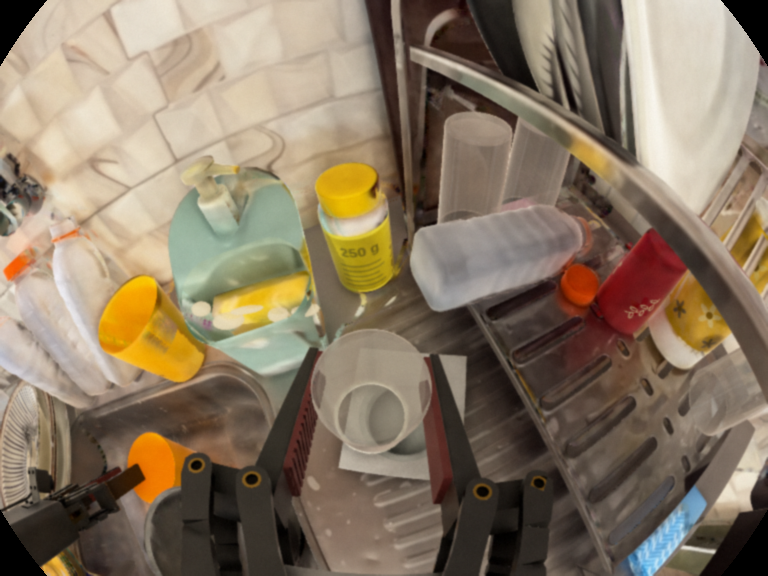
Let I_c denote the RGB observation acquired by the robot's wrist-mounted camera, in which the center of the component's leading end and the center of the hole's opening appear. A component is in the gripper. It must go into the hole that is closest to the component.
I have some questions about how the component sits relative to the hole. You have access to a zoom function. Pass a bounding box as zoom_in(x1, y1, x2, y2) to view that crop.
zoom_in(220, 280, 490, 550)
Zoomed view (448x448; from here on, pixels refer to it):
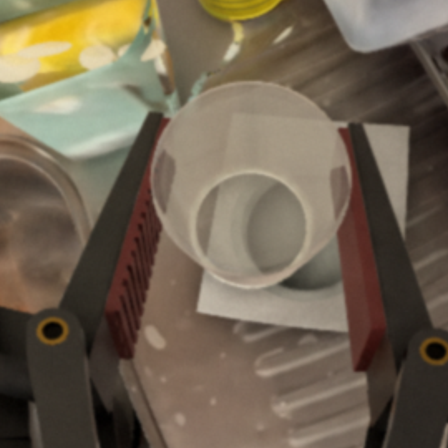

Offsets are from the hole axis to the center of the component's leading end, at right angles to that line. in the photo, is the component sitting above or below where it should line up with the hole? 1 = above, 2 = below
2

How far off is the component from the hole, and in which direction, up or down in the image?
1 mm down

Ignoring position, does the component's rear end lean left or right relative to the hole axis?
Right

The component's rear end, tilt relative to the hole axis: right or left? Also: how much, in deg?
Right, 7.4°

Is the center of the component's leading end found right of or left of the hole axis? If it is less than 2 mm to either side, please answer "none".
Left

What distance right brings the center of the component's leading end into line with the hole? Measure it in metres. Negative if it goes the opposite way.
0.027

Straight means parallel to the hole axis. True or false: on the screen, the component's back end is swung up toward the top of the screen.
False

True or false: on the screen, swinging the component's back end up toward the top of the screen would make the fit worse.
False
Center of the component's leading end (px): (251, 226)
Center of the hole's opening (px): (307, 226)
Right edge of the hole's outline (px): (373, 222)
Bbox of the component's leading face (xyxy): [188, 166, 313, 287]
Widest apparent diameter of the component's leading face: 125 px
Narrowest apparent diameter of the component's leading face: 120 px
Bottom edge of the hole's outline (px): (308, 290)
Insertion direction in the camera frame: [0.09, 0.56, 0.82]
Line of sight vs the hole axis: 10.5°
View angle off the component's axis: 5.8°
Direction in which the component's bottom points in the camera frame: [-0.04, 0.50, 0.87]
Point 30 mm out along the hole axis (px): (305, 214)

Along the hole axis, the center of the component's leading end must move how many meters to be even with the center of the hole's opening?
Can't tell exactly when looking along the axis: probably 0.000 to 0.014 m. A side view would help.
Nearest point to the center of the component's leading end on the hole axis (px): (306, 222)
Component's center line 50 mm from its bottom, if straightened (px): (234, 203)
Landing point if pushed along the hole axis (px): (253, 229)
